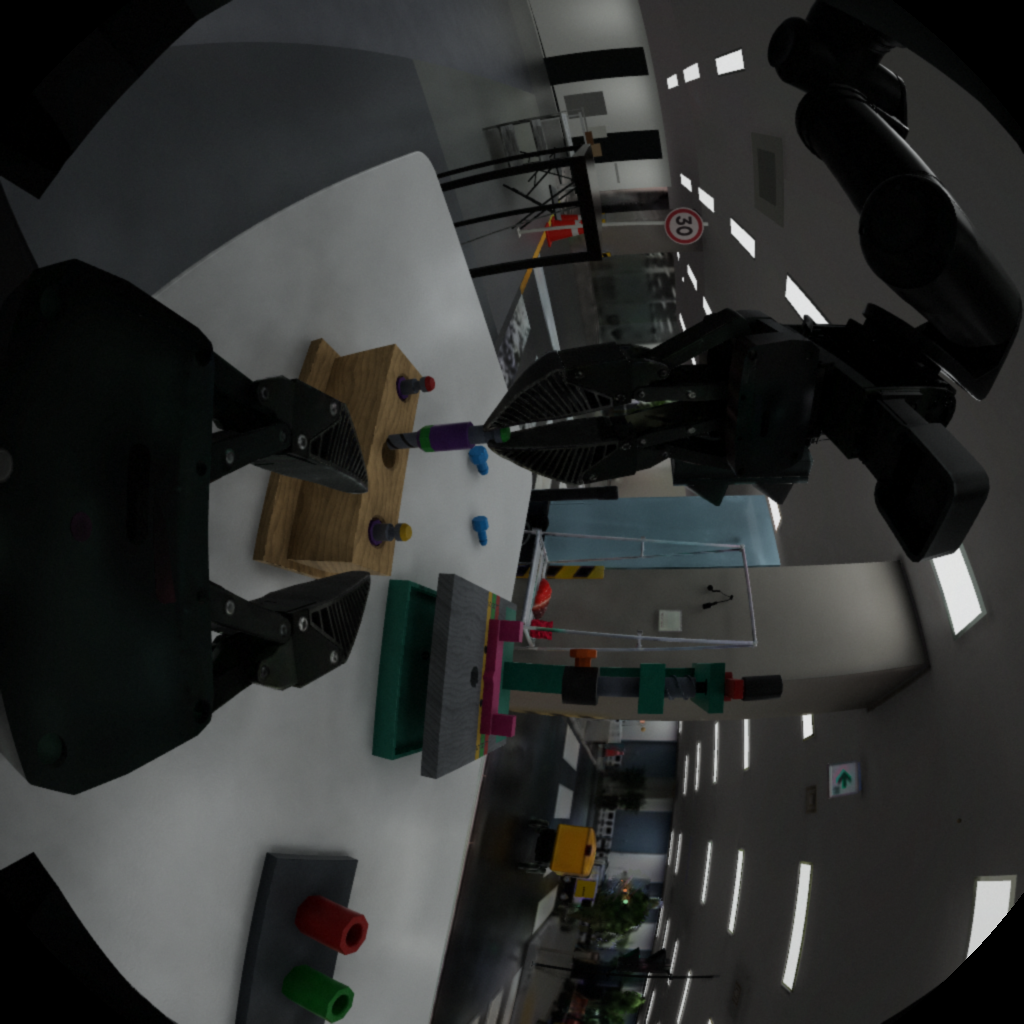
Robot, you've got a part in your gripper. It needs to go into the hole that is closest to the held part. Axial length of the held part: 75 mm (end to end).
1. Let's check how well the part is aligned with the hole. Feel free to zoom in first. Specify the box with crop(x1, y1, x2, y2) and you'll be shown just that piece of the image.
crop(340, 390, 450, 500)
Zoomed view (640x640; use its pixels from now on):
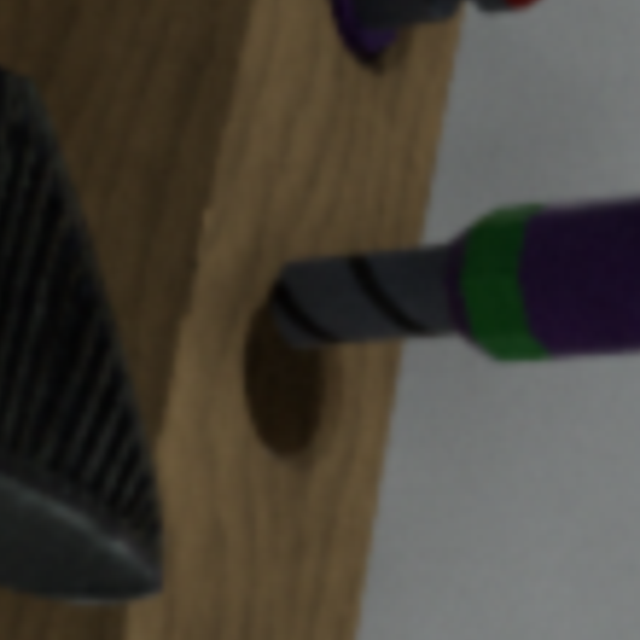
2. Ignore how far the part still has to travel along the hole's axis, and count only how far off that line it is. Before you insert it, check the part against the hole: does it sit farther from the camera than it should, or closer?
Closer
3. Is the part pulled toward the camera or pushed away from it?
pulled
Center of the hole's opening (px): (294, 377)
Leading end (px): (272, 306)
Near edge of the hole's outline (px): (246, 383)
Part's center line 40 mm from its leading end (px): (628, 274)
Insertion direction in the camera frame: [-0.96, 0.02, 0.29]
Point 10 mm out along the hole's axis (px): (376, 369)
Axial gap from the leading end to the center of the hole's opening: 1.5 mm
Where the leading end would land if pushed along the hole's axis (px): (260, 307)
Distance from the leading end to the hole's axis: 9.2 mm
